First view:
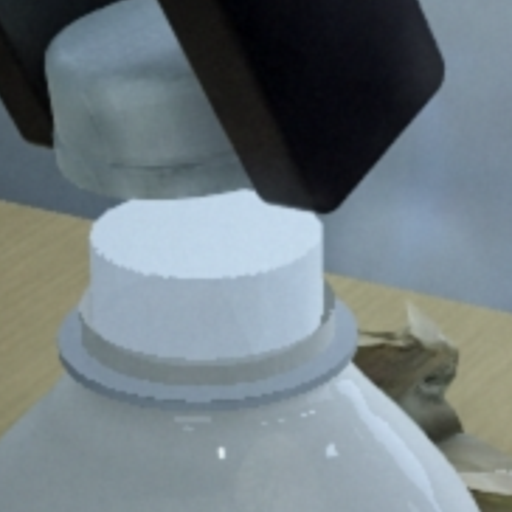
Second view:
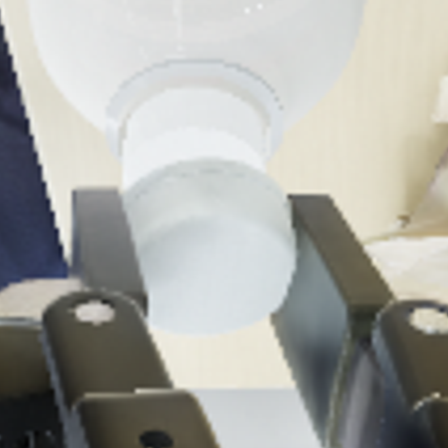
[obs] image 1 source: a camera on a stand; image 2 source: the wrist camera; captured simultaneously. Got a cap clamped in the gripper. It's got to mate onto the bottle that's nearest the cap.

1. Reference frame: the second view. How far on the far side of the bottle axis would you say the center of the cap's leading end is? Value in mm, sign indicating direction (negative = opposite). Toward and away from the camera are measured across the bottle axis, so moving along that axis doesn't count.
1.5
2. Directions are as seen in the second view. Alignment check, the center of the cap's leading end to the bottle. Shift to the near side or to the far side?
Near side
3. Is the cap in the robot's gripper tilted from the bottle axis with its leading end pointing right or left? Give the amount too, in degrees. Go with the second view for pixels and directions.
Left, 6°
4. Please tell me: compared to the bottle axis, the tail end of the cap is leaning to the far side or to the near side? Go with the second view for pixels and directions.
Near side
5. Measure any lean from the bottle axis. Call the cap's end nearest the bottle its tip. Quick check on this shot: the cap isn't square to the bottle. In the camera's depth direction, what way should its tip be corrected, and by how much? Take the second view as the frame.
Toward the camera, 5°
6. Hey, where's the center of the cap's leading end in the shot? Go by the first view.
(206, 139)
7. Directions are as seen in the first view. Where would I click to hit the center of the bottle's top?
(207, 229)
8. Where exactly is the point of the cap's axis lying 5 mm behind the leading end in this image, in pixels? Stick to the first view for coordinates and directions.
(198, 90)
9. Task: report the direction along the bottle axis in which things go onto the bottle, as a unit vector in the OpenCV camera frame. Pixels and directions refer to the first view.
[-0.05, 0.92, 0.38]
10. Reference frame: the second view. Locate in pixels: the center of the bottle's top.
(192, 178)
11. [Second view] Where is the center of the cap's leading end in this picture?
(198, 226)
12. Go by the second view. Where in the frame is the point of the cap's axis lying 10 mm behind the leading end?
(206, 273)
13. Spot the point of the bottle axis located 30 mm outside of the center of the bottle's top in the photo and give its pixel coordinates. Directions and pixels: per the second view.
(191, 333)
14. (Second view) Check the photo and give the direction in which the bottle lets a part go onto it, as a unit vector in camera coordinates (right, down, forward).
[0.10, -0.76, 0.64]
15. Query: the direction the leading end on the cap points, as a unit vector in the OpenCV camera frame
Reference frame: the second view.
[0.01, -0.70, 0.72]
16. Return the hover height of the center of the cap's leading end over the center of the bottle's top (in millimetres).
8.7 mm
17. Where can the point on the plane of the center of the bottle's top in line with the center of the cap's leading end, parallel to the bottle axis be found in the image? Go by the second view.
(198, 184)
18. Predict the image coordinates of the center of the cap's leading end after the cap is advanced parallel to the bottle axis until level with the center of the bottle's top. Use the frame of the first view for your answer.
(208, 222)
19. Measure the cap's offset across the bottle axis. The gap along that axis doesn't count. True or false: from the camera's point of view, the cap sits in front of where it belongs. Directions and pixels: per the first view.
False
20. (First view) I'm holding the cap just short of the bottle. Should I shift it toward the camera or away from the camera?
I should shift it toward the camera.
